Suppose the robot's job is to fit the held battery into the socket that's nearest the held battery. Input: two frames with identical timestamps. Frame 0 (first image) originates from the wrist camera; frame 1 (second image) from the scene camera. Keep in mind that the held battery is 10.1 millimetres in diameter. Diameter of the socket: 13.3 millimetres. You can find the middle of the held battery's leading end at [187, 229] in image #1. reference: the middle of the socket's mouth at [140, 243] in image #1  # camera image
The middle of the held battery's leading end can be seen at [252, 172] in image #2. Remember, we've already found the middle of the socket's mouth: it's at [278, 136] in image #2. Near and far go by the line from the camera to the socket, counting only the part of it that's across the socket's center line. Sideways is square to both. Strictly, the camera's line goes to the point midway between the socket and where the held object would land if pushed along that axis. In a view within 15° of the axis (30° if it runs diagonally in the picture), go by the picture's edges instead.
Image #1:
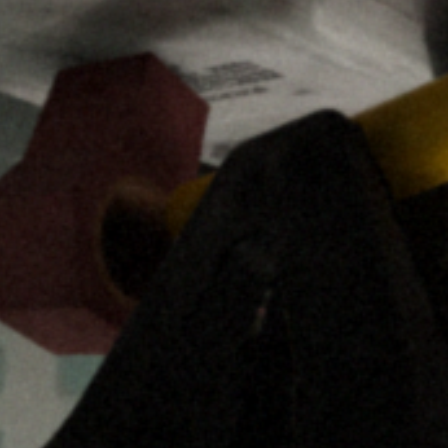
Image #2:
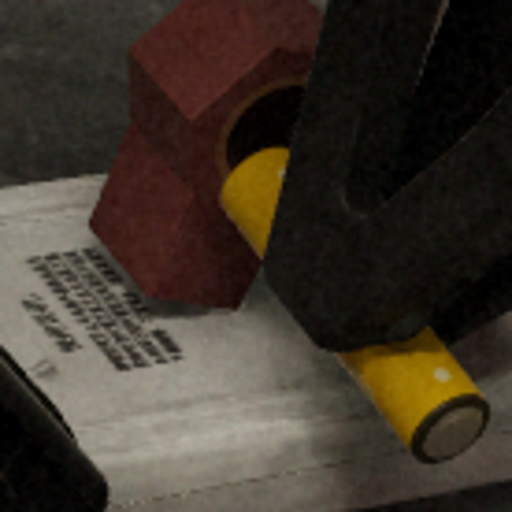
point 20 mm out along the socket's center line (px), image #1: [288, 228]
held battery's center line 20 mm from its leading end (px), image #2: [344, 292]
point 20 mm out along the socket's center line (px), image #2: [364, 232]
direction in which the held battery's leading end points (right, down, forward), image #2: [-0.50, -0.67, 0.55]
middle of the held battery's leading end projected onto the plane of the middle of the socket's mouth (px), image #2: [239, 157]
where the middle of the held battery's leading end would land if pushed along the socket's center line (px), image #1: [166, 231]
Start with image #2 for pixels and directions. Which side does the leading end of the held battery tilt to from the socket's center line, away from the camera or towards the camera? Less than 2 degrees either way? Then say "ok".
towards
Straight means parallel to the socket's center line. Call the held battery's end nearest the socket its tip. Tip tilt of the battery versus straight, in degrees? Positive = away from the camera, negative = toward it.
-11°
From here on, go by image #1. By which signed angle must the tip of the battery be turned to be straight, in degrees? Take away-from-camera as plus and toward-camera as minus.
-3°
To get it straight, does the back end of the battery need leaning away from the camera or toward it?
Away from the camera
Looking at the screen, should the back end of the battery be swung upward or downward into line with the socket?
downward
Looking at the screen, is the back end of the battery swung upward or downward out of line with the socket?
upward
